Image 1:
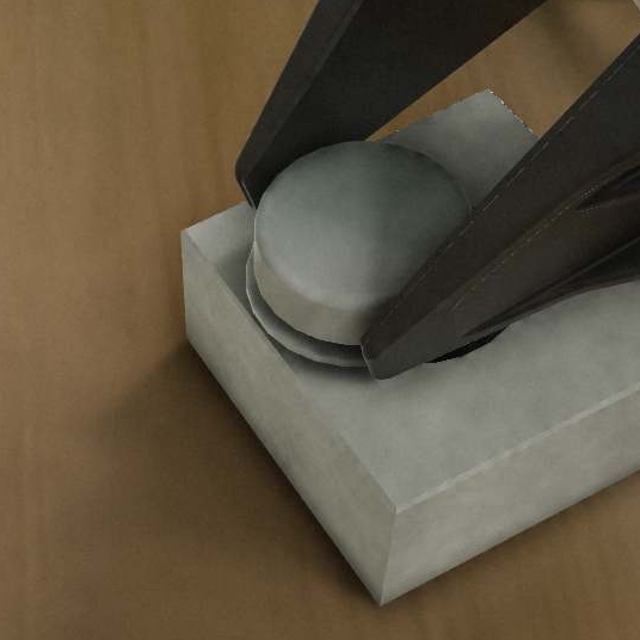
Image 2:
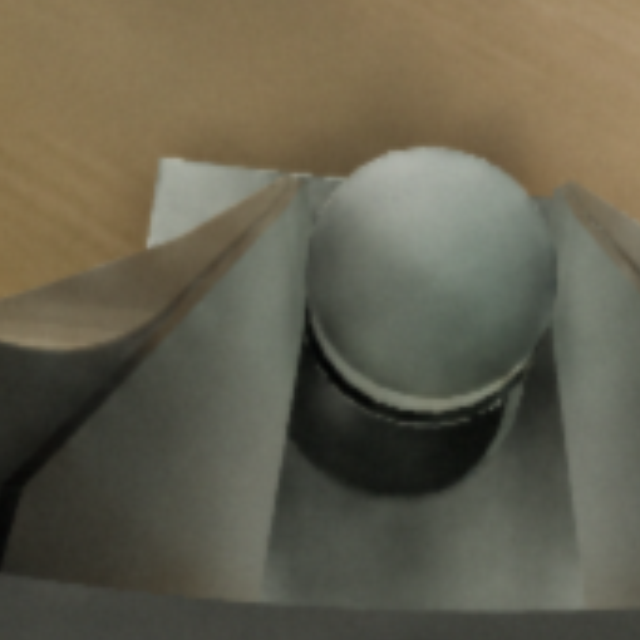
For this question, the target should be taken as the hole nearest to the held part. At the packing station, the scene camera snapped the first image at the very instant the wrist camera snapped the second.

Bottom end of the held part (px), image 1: (355, 277)
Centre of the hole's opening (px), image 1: (412, 275)
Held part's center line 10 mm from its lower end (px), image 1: (361, 235)
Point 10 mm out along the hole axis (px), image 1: (419, 230)
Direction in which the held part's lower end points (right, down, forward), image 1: [0.10, 0.50, 0.86]
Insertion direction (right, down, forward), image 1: [0.11, 0.55, 0.83]
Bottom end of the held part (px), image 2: (423, 300)
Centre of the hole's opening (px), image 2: (397, 367)
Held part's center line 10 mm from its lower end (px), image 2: (432, 277)
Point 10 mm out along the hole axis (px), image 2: (409, 351)
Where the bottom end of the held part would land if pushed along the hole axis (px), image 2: (420, 304)
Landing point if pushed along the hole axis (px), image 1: (354, 287)
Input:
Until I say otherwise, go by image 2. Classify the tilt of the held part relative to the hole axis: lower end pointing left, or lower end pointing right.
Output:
Right
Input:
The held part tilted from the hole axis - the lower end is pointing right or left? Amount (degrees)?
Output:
Right, 3°
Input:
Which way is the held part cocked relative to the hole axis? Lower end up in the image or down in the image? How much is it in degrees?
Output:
Down, 1°
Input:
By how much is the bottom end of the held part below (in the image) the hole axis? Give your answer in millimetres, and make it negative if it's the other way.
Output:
-7.9
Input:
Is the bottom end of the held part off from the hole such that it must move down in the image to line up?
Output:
Yes
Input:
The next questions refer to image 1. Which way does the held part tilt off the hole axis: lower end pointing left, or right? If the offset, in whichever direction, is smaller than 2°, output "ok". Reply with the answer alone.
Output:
ok
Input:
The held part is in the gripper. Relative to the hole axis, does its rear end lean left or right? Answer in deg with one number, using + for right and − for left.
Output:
1
